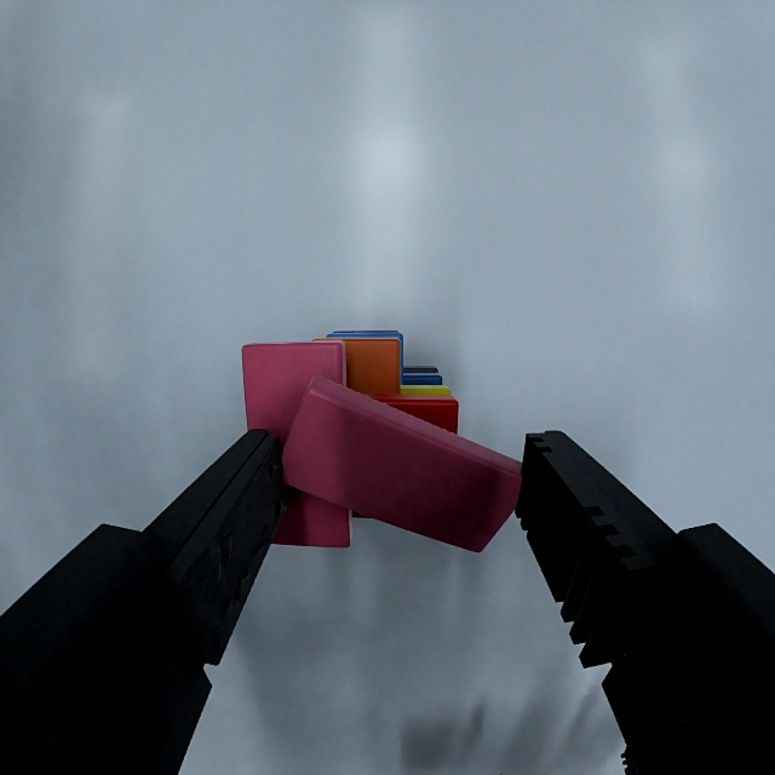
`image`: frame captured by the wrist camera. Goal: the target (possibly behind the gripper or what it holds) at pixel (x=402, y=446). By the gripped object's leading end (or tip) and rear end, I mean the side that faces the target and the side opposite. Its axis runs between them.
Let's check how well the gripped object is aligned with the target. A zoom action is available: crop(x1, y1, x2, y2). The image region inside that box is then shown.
crop(150, 290, 570, 710)
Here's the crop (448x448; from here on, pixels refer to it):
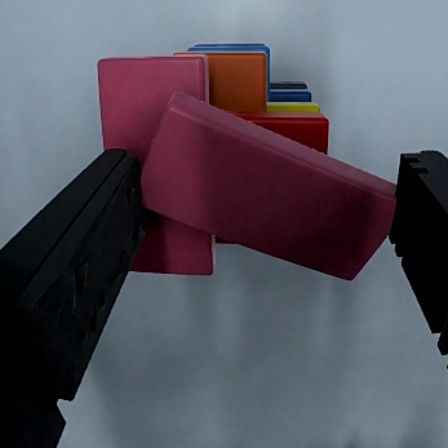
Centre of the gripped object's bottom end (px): (271, 185)
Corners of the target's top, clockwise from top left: (209, 116), (331, 118), (325, 214), (211, 212)
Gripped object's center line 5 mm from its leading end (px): (271, 202)
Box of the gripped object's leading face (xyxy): [138, 87, 401, 260]
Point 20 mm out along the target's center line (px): (271, 210)
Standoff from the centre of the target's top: 9 mm
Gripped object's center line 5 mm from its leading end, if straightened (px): (271, 197)
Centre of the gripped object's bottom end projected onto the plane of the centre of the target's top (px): (270, 169)
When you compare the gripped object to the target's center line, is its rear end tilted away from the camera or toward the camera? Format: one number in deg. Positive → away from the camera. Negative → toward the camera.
11
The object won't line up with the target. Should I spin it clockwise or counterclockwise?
Spin it 24° counterclockwise.
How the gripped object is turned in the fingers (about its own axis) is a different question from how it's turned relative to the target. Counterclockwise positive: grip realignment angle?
+25°
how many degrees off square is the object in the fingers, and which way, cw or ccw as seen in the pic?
25° cw
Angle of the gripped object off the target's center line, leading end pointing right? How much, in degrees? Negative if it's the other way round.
1
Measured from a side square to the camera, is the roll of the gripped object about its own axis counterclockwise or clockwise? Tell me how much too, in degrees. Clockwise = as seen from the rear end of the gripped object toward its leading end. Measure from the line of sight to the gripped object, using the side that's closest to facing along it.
28° clockwise
